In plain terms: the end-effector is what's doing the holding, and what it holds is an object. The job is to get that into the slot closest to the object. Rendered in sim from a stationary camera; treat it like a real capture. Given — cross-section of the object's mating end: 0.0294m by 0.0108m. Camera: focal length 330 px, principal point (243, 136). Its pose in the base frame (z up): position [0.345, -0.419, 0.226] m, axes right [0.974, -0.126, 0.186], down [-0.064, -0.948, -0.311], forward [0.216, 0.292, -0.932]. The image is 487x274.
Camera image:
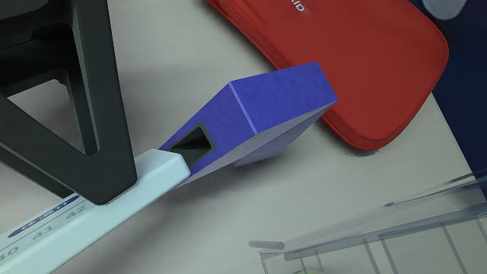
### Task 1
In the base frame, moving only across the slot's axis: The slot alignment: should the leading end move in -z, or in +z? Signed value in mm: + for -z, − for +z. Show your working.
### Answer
Move down in the image ≈ -1.5 mm, along [0.29, -0.92, -0.24]
Move away from the camera ≈ 1.4 mm, along [-0.47, 0.08, -0.88]
z: -1.5 × -0.24 + 1.4 × -0.88 = -0.9 mm
=> 0.9

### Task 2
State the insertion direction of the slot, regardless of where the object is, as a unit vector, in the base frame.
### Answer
[0.83, 0.37, -0.41]

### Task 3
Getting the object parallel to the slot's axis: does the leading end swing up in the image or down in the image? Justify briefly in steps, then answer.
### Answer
Leading end at (172, 159)
50 mm back along its center line: (50, 236)
If it were straight, that would be at (38, 211)
The difference has a component of 28.3 px down in the image
At about 3.12 px/mm, that's 28.3 / 3.12 = 9.1 mm
Its tail end leans asin(9.1 / 50) = 10° that way, so its leading end points up in the image
=> Down

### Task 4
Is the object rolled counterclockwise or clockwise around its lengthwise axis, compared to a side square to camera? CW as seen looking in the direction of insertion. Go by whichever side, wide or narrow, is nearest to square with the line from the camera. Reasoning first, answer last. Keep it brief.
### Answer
Across its leading end, its midline runs from (166, 148) to (177, 169)
Square to the camera, that would run from (165, 148) to (179, 169)
So it's rolled about 17° clockwise
=> Clockwise

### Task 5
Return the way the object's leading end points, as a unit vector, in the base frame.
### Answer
[0.81, 0.52, -0.26]

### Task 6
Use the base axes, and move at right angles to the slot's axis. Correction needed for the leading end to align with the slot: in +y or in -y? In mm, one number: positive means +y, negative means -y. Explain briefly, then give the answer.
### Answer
Move down in the image ≈ -1.5 mm, along [0.29, -0.92, -0.24]
Move away from the camera ≈ 1.4 mm, along [-0.47, 0.08, -0.88]
y: -1.5 × -0.92 + 1.4 × 0.08 = 1.5 mm
=> 1.5

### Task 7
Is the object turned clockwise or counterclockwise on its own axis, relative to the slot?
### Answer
Clockwise

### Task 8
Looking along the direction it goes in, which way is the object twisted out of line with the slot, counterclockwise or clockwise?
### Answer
It's twisted 22° clockwise out of line.

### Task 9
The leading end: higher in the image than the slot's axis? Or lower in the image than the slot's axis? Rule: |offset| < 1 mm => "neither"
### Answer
Lower

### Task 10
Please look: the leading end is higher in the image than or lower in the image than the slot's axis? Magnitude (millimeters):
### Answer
Lower, 1.5 mm

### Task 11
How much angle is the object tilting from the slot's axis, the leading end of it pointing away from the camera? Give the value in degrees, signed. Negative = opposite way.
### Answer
-7

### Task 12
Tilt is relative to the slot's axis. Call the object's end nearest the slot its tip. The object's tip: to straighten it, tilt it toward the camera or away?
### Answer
Away, by 7°.

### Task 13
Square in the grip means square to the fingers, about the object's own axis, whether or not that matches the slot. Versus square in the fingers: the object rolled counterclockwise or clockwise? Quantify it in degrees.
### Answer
Clockwise, 18°
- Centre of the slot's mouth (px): (189, 148)
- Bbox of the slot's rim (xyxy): [170, 126, 211, 169]
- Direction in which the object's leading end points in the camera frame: [0.68, -0.47, 0.57]
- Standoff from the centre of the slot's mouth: 10.3 mm
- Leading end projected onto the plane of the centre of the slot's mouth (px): (192, 151)
